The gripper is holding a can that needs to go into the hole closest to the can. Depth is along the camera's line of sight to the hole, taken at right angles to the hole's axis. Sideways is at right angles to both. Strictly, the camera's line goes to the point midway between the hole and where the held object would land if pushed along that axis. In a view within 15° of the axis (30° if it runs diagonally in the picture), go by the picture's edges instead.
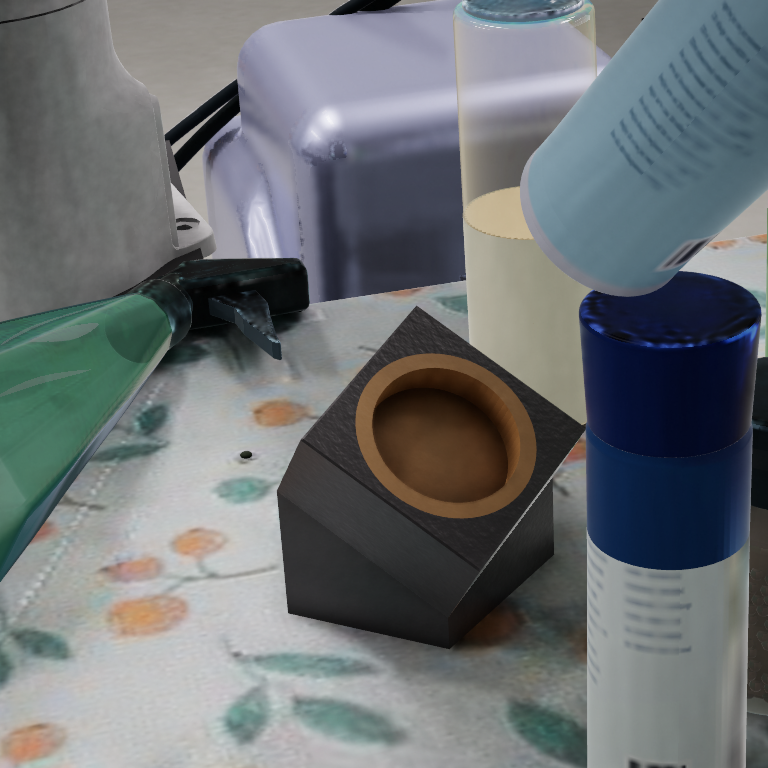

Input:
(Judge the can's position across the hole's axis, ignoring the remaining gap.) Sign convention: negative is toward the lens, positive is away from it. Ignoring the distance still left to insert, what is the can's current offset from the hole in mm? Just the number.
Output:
-17.8
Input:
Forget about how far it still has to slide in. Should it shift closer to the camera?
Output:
No
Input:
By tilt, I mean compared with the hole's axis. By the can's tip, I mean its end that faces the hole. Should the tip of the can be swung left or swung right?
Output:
It should be swung right.
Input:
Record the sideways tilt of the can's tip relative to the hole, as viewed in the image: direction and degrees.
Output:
Left, 8.4°
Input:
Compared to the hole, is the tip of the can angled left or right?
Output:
Left.
